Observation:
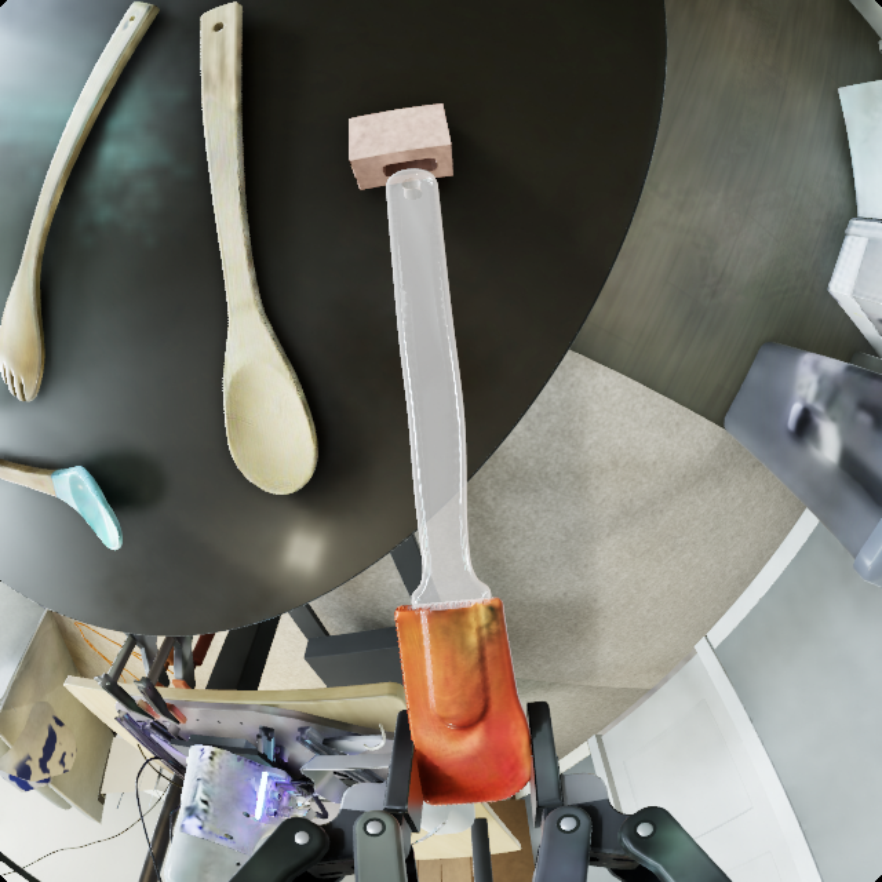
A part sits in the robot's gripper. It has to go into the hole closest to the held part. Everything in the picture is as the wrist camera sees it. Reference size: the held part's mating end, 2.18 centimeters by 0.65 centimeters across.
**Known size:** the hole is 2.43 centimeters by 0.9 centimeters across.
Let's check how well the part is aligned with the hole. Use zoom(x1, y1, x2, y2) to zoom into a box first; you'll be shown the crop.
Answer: zoom(300, 130, 550, 380)
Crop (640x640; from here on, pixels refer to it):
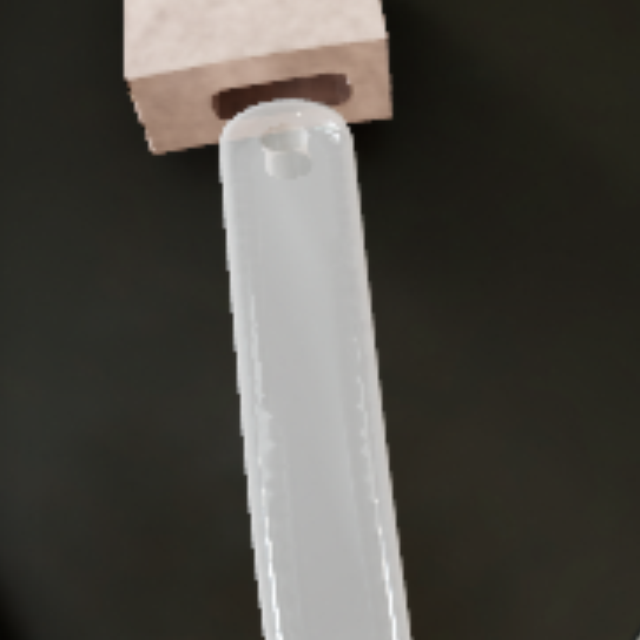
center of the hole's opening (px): (281, 97)
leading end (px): (281, 108)
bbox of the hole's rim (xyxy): [211, 73, 352, 120]
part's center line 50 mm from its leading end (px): (305, 318)
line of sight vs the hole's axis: 46°
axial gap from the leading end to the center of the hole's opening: 2.9 mm
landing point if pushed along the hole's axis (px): (280, 97)

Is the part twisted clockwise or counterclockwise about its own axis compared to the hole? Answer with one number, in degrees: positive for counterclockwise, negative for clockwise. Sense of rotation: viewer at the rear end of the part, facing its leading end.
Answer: -3

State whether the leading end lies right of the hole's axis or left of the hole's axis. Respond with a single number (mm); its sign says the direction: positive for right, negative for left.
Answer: -0.2

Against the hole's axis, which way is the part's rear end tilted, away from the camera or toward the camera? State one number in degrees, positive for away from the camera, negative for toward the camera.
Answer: -9

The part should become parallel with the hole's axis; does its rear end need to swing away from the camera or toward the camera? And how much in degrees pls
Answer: away, 9°

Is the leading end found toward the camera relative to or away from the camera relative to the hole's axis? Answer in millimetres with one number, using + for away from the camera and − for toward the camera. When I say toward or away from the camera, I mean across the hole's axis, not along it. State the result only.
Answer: 0.0

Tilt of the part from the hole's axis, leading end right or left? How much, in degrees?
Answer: 0°
